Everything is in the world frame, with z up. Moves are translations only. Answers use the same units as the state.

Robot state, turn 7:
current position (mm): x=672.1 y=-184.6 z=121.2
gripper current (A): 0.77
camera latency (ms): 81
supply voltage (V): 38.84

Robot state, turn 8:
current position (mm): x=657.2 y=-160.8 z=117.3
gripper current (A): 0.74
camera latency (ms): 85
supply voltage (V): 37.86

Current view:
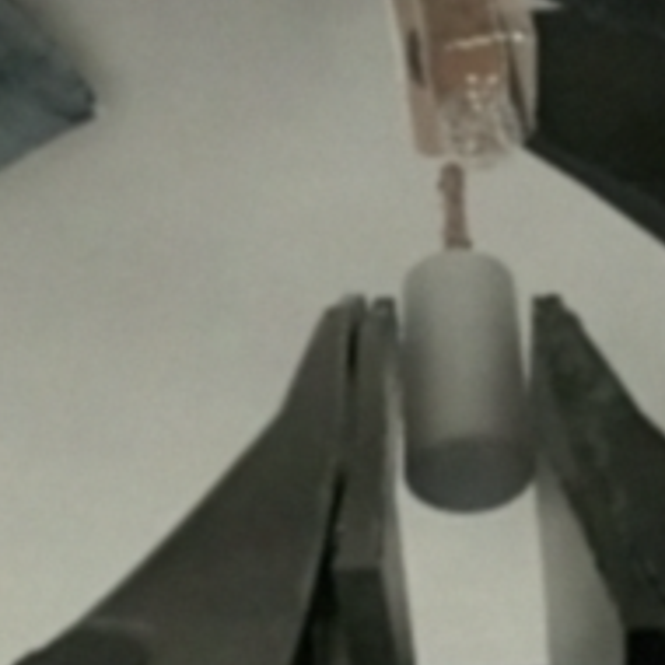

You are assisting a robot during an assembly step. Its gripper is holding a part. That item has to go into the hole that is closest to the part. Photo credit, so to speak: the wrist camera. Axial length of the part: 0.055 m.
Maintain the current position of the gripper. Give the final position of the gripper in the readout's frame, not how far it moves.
x=657.2 y=-160.8 z=117.3
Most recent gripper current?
0.74 A
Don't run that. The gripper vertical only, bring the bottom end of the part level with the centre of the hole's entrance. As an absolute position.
x=657.2 y=-160.8 z=114.8
